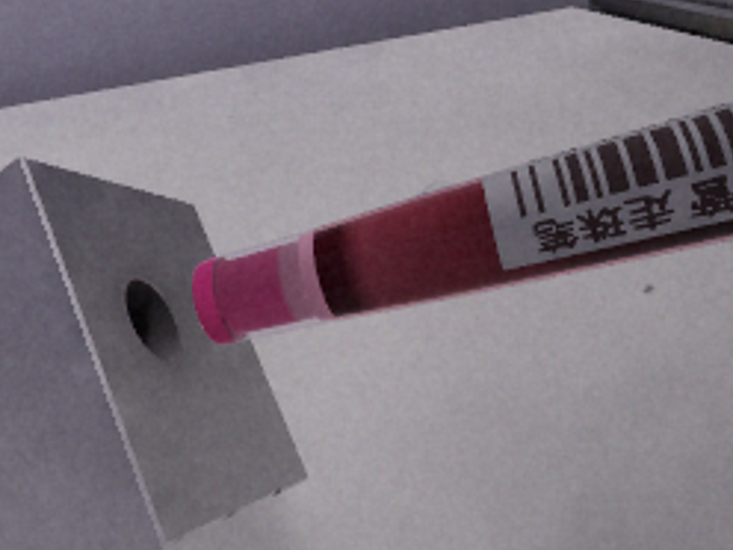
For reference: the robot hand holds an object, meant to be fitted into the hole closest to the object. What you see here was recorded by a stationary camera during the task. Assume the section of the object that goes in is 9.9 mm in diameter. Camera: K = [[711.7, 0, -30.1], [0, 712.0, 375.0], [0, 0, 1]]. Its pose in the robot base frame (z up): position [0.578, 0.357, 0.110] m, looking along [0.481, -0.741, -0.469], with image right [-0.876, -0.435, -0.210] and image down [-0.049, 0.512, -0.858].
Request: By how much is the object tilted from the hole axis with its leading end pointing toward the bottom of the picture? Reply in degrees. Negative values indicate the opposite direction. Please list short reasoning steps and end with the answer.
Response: Leading end at (207, 304)
30 mm back along its center line: (537, 221)
If it were straight, that would be at (511, 155)
The difference has a component of 70.6 px toward the bottom of the picture
At about 11.48 px/mm, that's 70.6 / 11.48 = 6.1 mm
Its rear end leans asin(6.1 / 30) = 12° that way, so its leading end points toward the top of the picture
=> -12

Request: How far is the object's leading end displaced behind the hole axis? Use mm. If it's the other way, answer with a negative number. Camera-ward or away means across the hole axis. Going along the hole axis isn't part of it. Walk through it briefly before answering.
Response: Leading end at (207, 304), hole at (153, 320)
Gap along the axis ≈ 11.1 mm
Pushed straight in, it lands at (128, 343)
Its miss has a component of 32.5 px toward the viewer
Scale that way ≈ 3.57 px/mm
Offset = 32.5 / 3.57 = 9.1 mm
=> -9.1

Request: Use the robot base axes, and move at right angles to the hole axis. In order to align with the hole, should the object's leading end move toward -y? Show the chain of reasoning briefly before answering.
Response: Move toward the bottom of the picture ≈ -1.3 mm, along [-0.46, 0.30, -0.84]
Move away from the viewer ≈ 9.1 mm, along [-0.14, -0.95, -0.27]
y: -1.3 × 0.3 + 9.1 × -0.95 = -9.0 mm
=> yes

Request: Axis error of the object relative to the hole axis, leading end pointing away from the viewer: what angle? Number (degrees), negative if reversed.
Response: -1

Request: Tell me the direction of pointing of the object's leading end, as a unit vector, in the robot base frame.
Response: [0.96, -0.04, -0.29]

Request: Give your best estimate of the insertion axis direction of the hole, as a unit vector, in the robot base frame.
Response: [0.88, 0.00, -0.48]

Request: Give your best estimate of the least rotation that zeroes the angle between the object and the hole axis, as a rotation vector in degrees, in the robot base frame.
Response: [1, 12, 2]

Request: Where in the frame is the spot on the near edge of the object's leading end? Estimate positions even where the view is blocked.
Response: (193, 312)

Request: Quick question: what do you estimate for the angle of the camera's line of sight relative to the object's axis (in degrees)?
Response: 70

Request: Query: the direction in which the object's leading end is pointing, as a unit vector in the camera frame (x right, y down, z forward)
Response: [-0.76, 0.18, 0.63]
